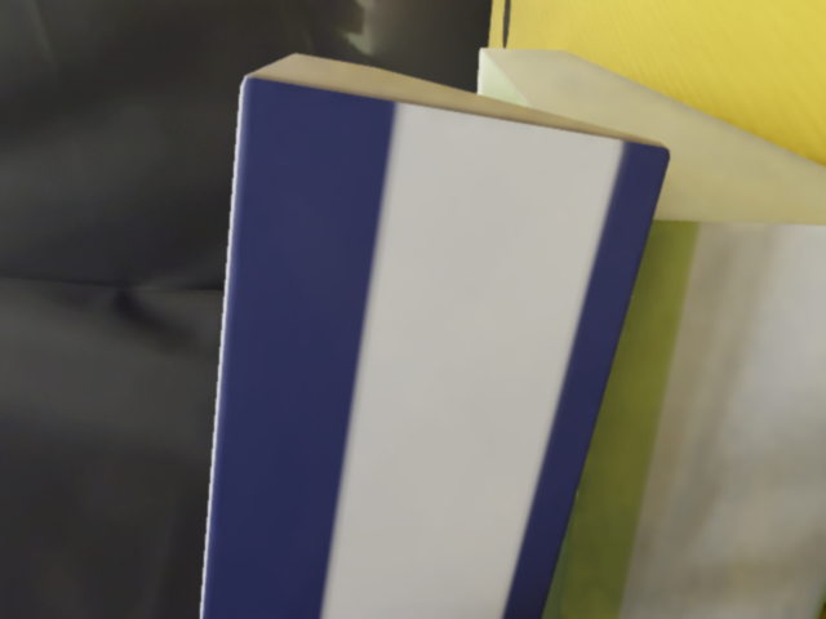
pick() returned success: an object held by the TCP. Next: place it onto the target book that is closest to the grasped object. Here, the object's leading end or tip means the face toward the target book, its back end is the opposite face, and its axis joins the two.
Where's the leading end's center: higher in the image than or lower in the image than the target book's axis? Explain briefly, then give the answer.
Leading end at (382, 356), target book at (489, 317)
Gap along the axis ≈ 34.1 mm
Pushed straight on, it lands at (498, 360)
Its miss has a component of 42.2 px down in the image
Scale that way ≈ 3.15 px/mm
Offset = 42.2 / 3.15 = 13.4 mm
=> Lower
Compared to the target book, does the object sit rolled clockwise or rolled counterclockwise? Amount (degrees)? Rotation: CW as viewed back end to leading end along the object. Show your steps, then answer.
Across its leading end, its midline runs from (348, 568) to (427, 80)
Matched to the target book, that would run from (346, 553) to (432, 83)
So it's rolled about 5° counterclockwise
=> 5° counterclockwise
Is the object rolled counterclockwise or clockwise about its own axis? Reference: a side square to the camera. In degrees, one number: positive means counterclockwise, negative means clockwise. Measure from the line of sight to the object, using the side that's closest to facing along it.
-24
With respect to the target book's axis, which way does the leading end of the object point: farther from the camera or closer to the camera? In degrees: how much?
12° farther
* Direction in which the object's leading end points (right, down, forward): [0.98, 0.10, 0.20]
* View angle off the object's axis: 81°
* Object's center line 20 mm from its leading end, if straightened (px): (314, 354)
